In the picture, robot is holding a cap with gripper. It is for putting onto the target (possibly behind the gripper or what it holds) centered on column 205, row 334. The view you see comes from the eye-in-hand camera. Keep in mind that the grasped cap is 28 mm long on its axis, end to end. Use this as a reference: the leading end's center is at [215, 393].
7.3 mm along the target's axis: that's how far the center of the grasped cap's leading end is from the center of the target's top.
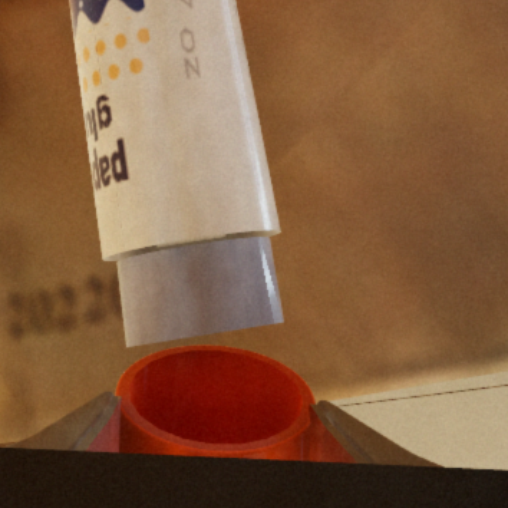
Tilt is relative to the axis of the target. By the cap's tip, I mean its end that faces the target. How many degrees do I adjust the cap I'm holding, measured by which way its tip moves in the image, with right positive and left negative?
-11°
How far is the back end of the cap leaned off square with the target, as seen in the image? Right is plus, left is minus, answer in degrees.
-11°
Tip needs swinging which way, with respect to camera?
Away from the camera.
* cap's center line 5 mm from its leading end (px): [213, 430]
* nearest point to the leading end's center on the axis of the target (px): [214, 393]
